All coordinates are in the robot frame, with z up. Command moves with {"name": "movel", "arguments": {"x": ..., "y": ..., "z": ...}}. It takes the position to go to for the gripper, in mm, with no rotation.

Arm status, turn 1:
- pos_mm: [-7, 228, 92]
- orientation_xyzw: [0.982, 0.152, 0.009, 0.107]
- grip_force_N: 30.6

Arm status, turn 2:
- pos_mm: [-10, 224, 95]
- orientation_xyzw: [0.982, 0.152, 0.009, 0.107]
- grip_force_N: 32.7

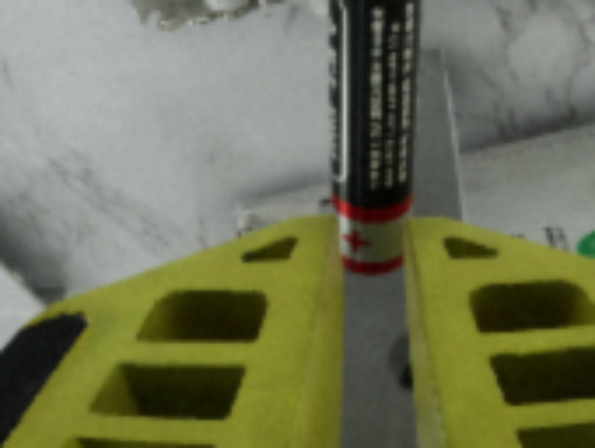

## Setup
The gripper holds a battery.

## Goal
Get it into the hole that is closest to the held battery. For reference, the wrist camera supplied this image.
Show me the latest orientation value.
[0.982, 0.152, 0.009, 0.107]
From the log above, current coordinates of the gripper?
[-10, 224, 95]
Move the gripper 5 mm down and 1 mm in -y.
{"name": "movel", "arguments": {"x": -10, "y": 223, "z": 90}}
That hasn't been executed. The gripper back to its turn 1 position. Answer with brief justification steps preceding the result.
Now at [-10, 224, 95]
Move by [3, 4, -3]
x: -10 + 3 = -7
y: 224 + 4 = 228
z: 95 - 3 = 92
Answer: {"name": "movel", "arguments": {"x": -7, "y": 228, "z": 92}}
